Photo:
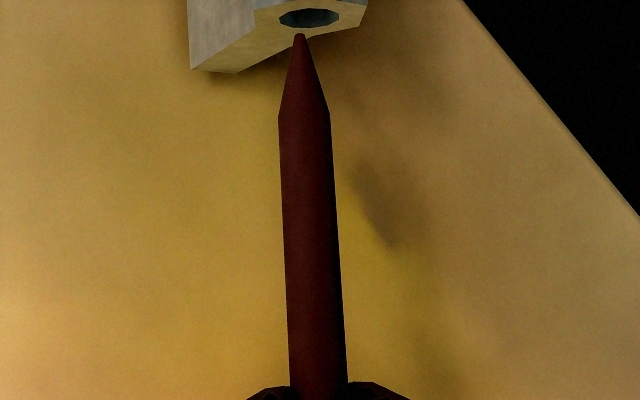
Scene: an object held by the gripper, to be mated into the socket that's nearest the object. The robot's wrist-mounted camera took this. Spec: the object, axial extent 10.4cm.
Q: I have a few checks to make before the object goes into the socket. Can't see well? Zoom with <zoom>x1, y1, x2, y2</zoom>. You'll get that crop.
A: <zoom>150, 0, 410, 260</zoom>
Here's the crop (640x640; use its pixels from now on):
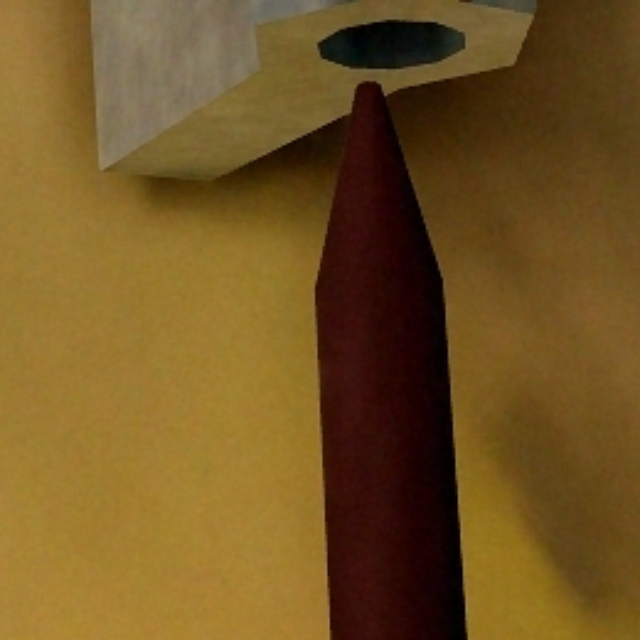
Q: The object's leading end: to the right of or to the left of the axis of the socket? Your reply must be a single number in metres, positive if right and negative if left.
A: -0.0020
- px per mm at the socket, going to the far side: 4.0
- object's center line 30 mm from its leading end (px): (389, 459)
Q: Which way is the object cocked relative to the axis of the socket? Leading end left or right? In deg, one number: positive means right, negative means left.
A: 0.1
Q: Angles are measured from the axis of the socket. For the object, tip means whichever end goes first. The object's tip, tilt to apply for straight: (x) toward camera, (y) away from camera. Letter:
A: x
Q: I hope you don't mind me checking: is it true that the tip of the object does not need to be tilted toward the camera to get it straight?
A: No
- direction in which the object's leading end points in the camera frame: [-0.06, -0.97, 0.25]
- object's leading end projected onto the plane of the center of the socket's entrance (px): (365, 28)
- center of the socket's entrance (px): (391, 46)
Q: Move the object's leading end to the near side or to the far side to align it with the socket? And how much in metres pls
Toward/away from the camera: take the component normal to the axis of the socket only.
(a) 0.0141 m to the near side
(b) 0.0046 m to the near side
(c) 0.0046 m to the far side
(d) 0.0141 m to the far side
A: c
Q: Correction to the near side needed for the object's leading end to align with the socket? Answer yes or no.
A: no
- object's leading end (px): (368, 87)
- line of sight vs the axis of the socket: 71.9°
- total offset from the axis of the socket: 0.0050 m
